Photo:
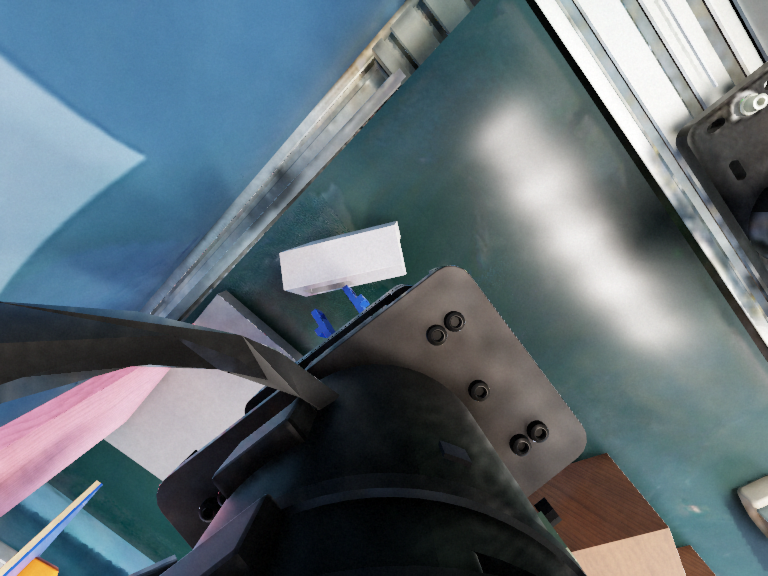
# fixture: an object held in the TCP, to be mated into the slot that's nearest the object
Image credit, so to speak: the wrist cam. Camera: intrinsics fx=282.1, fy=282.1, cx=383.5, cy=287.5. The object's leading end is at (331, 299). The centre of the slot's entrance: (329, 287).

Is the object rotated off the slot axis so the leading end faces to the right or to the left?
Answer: left

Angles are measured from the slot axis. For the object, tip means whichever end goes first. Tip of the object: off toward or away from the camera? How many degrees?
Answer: Away, 17°

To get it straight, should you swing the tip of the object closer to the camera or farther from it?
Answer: closer

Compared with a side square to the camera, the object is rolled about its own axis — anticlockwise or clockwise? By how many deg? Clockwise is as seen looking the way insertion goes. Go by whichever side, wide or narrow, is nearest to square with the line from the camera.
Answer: anticlockwise, 11 degrees

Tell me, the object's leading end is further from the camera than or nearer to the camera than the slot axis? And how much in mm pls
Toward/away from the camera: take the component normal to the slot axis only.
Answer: Hard to tell from this view: somewhere between 3 mm nearer and 10 mm further. A closer look or another angle would help.
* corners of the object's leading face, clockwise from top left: (310, 311), (345, 283), (351, 288), (317, 314)
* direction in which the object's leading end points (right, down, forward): [-0.57, -0.74, 0.35]
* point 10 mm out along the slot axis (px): (331, 301)
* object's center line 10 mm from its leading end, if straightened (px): (333, 314)
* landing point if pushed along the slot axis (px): (329, 287)
